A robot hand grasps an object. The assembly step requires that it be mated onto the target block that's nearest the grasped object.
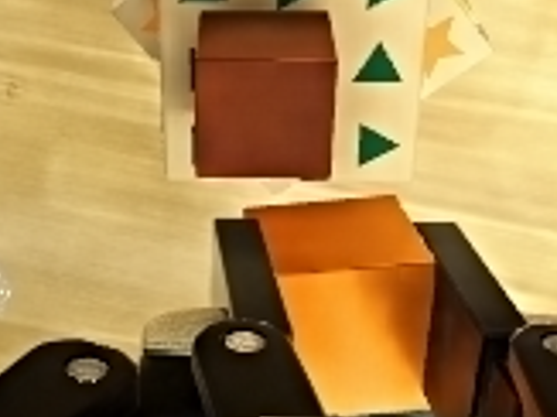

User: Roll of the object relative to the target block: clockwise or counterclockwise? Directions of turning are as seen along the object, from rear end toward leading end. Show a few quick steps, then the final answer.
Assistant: Across its leading end, its midline runs from (247, 274) to (396, 261)
Matched to the target block, that would run from (247, 270) to (396, 266)
So it's rolled about 4° counterclockwise
Answer: counterclockwise
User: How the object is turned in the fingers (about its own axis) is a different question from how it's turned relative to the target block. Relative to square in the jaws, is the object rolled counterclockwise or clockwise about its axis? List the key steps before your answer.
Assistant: Across its leading end, its midline runs from (247, 274) to (396, 261)
Square in the fingers, that would run from (247, 267) to (396, 269)
So it's rolled about 6° counterclockwise
Answer: counterclockwise
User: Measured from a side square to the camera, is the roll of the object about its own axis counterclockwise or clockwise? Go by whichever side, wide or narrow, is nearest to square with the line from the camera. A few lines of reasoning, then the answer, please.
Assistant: Across its leading end, its midline runs from (247, 274) to (396, 261)
Square to the camera, that would run from (251, 292) to (393, 243)
So it's rolled about 16° clockwise
Answer: clockwise
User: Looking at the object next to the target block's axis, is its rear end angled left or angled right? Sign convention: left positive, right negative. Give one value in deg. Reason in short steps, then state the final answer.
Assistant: Leading end at (321, 268)
20 mm back along its center line: (343, 326)
If it were straight, that would be at (329, 340)
The difference has a component of 14.7 px right
At about 6.62 px/mm, that's 14.7 / 6.62 = 2.2 mm
Its rear end leans asin(2.2 / 20) = 6° that way, so its leading end points left
Answer: -6
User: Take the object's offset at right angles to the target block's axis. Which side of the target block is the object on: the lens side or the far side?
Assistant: the far side
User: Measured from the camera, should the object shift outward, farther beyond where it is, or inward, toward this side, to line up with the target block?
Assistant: Inward
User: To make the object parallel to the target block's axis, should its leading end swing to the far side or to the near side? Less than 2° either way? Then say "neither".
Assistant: near side
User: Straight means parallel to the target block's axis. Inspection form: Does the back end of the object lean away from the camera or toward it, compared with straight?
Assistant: The back end leans 6° toward the camera.
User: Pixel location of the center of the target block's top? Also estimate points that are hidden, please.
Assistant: (264, 121)
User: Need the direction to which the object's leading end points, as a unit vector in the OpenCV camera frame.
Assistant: [-0.01, -0.38, 0.93]
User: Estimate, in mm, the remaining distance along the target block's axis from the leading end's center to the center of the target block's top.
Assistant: 24.9 mm
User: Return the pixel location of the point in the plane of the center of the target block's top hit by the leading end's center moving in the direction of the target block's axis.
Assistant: (314, 195)
